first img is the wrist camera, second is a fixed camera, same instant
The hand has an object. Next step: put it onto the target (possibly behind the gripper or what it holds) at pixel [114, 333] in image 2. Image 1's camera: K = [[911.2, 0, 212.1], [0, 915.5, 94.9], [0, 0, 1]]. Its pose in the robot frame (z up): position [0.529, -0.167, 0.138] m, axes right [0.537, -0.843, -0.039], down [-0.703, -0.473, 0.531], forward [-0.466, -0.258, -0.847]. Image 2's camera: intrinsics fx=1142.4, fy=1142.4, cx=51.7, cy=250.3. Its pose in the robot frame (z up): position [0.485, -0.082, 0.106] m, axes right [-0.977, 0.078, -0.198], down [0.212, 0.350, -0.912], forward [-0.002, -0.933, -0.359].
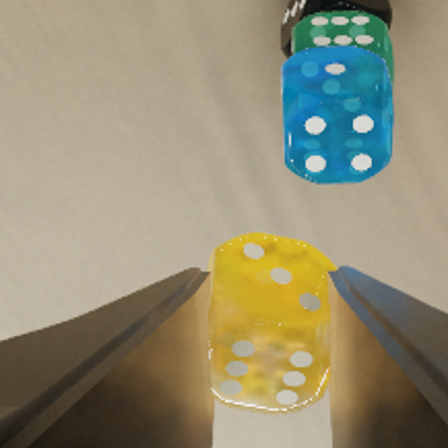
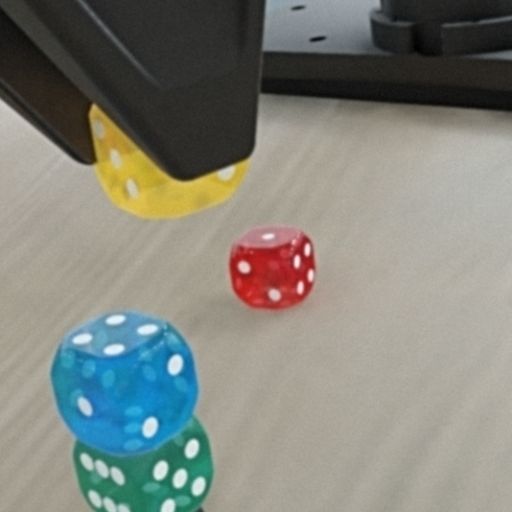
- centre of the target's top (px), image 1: (339, 144)
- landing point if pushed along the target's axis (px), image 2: (199, 332)
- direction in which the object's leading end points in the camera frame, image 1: [0.05, -0.54, 0.84]
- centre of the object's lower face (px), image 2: (176, 197)
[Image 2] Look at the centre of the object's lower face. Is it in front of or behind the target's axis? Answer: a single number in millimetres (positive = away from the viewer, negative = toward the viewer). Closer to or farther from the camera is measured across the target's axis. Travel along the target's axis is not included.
-4
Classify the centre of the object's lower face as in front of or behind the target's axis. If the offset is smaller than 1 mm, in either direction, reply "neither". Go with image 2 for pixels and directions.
in front
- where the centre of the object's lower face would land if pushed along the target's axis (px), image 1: (264, 180)
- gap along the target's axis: 18 mm
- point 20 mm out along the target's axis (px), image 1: (353, 250)
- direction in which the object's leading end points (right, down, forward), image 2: [0.18, 0.91, 0.36]
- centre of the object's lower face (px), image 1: (266, 276)
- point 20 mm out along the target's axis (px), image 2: (85, 187)
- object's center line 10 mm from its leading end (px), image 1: (265, 343)
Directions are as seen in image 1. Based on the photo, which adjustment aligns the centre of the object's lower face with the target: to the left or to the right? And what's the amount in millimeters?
right, 10 mm
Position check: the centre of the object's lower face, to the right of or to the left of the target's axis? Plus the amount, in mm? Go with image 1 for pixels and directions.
left, 10 mm
